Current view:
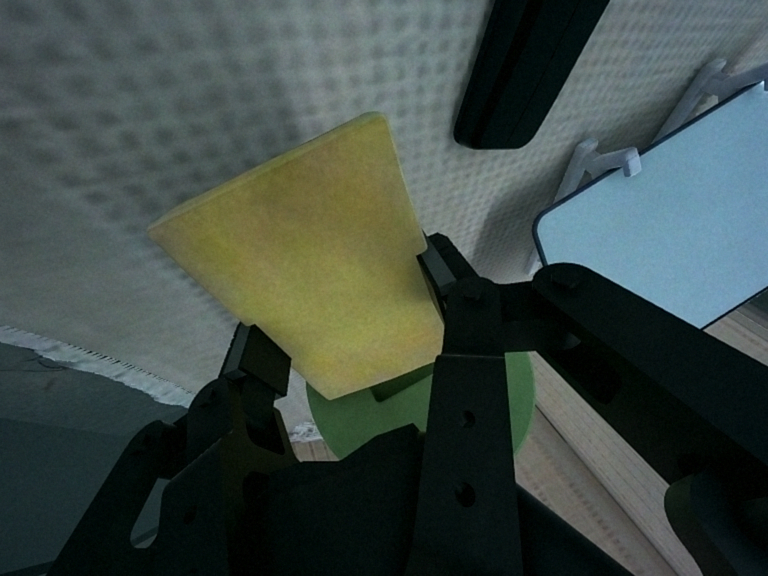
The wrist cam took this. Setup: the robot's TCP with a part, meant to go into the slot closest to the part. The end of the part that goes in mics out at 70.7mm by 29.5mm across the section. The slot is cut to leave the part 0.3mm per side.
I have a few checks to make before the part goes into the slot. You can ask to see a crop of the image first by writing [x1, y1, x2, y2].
[200, 40, 640, 480]
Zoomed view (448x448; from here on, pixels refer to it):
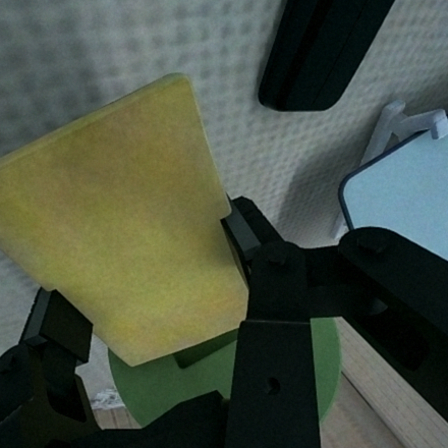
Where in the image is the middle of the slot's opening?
(220, 319)
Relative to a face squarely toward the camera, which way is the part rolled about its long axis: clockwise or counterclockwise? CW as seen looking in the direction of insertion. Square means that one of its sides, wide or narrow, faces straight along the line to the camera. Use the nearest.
clockwise
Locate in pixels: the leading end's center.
(191, 322)
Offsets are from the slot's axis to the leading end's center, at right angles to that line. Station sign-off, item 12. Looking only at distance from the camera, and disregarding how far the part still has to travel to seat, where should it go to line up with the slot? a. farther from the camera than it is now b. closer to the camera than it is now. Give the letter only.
a
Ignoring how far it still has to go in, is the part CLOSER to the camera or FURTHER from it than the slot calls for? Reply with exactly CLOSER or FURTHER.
CLOSER
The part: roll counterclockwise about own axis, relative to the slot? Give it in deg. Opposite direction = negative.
-15
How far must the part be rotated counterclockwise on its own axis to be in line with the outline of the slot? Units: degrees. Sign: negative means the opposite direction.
+15
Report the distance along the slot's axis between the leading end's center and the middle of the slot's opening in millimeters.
24.1 mm
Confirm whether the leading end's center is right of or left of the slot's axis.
left
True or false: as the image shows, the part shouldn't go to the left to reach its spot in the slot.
True
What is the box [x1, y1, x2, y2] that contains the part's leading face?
[131, 279, 266, 370]
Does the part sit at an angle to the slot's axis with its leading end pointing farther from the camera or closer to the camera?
closer
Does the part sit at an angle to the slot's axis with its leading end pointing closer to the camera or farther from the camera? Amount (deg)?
11 deg closer
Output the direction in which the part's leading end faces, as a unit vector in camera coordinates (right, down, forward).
[0.36, 0.72, 0.59]
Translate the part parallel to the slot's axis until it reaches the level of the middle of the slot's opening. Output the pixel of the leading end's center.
(192, 337)
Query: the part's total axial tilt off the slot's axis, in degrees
24
